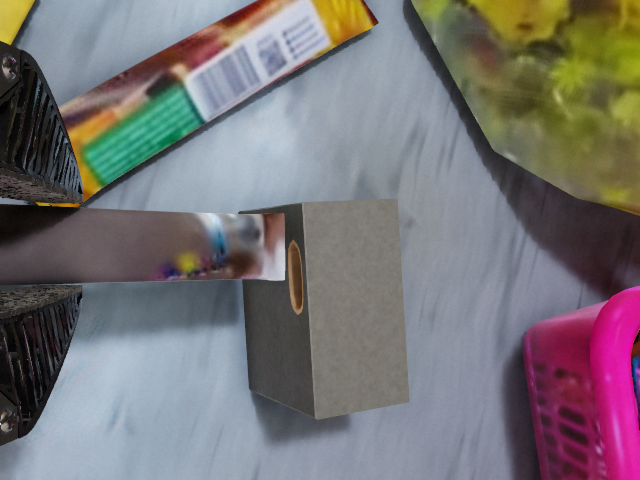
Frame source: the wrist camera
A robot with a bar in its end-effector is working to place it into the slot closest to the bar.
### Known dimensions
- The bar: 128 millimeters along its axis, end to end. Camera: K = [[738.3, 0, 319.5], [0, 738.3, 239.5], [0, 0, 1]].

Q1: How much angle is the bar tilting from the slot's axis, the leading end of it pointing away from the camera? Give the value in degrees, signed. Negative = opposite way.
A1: 12
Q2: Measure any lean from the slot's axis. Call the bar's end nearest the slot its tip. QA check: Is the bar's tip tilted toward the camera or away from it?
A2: The tip is tilted 12° away from the camera.
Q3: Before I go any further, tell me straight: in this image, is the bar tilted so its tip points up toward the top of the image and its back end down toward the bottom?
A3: No
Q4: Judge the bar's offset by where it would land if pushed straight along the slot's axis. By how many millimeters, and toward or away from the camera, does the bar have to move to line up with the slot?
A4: 8.0 mm away from the camera.
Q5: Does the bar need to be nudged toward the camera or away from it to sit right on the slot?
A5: Away from it
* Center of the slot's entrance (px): (295, 277)
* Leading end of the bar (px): (284, 246)
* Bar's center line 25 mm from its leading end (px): (219, 246)
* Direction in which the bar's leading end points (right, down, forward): [0.77, 0.01, 0.64]
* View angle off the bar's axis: 53°
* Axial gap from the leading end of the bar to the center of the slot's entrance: 6.7 mm
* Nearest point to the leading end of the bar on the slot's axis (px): (277, 278)
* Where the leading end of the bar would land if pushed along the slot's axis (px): (303, 245)
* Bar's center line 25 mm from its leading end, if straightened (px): (212, 251)
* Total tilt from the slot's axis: 13°
